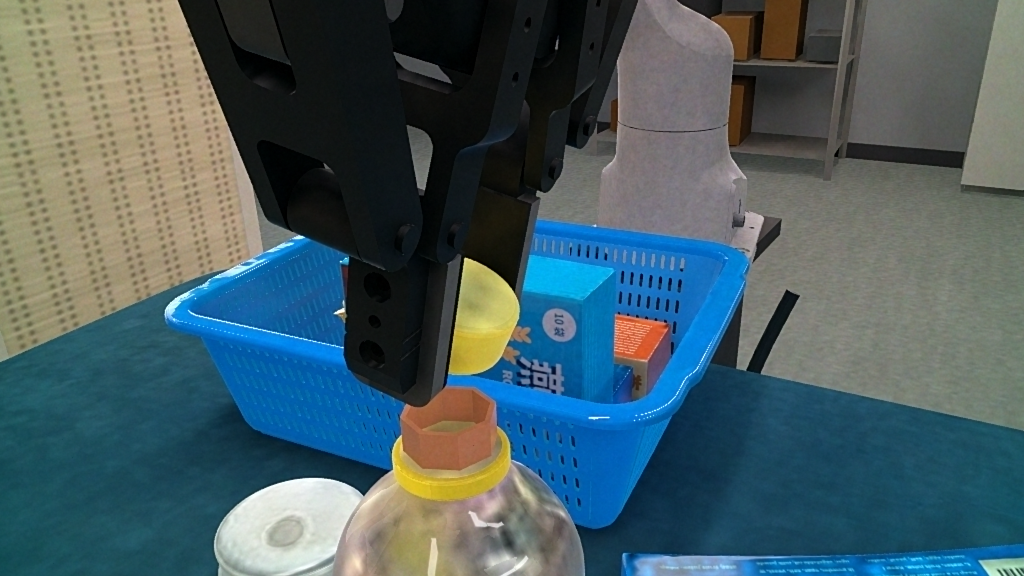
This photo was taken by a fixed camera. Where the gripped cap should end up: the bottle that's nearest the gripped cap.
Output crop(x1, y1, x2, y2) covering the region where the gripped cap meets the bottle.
crop(340, 240, 620, 520)
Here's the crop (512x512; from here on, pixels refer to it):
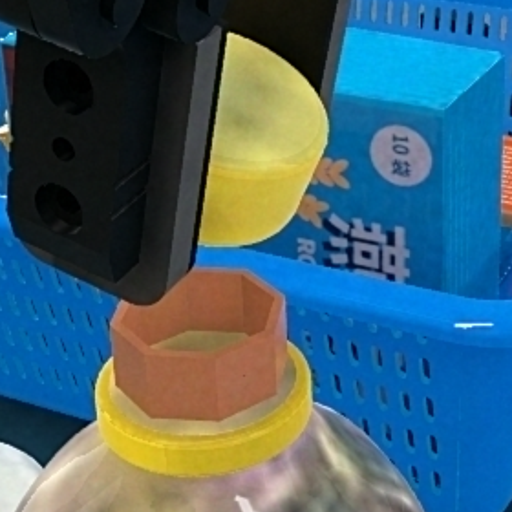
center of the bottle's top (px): [198, 310]
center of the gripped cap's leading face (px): [189, 171]
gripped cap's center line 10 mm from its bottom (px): [212, 113]
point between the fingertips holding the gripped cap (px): [181, 158]
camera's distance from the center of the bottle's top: 19.9 cm
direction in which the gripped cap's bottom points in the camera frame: [-0.34, 0.77, 0.54]
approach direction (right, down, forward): [0.03, 0.92, 0.40]
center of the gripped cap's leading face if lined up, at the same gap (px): [188, 170]
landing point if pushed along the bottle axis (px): [198, 312]

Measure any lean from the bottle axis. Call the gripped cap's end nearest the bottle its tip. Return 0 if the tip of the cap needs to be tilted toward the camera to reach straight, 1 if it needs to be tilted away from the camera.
0

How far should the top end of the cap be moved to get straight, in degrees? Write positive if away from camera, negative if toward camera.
+13.8°

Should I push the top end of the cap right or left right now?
Left
